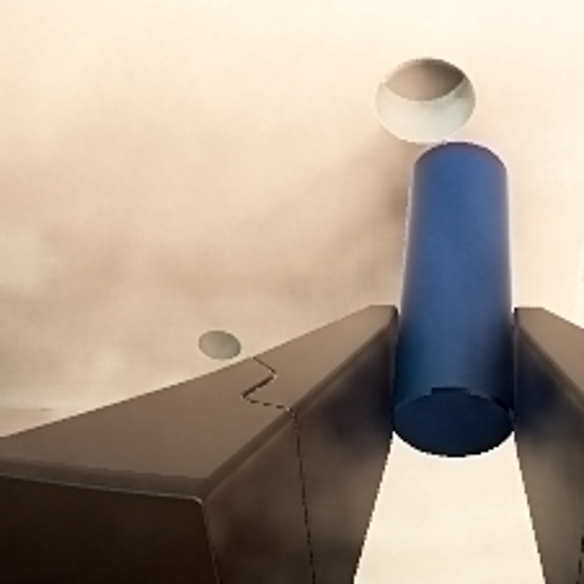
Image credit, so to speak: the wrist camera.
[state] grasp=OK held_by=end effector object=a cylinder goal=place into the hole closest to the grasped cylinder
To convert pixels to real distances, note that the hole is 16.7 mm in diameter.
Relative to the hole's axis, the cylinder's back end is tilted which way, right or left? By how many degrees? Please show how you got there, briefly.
Leading end at [459, 177]
30 mm back along its center line: [455, 315]
If it were straight, that would be at [474, 304]
The difference has a component of 19.1 px left
At about 7.11 px/mm, that's 19.1 / 7.11 = 2.7 mm
Its back end leans asin(2.7 / 30) = 5° that way, so its leading end points right
=> 5 degrees left

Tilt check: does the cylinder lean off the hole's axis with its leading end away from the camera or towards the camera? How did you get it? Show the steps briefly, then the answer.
If it were straight, the cylinder would be seen about 37° from end-on
It's seen about 41° from end-on
Its back end leans 41 - 37 = 4° away from the camera, so its leading end points towards the camera
=> Towards

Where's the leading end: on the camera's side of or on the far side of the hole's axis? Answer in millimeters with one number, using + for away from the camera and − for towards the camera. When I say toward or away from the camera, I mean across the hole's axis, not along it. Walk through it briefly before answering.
Leading end at [459, 177], hole at [425, 101]
Gap along the axis ≈ 11.7 mm
Pushed straight in, it lands at [455, 138]
Its miss has a component of 38.8 px away from the camera
Scale that way ≈ 4.86 px/mm
Offset = 38.8 / 4.86 = 8.0 mm
=> 8.0

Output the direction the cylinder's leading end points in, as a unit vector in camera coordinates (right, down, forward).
[0.02, -0.59, 0.80]

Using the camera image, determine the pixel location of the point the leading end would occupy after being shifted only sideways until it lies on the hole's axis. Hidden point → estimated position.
[428, 140]
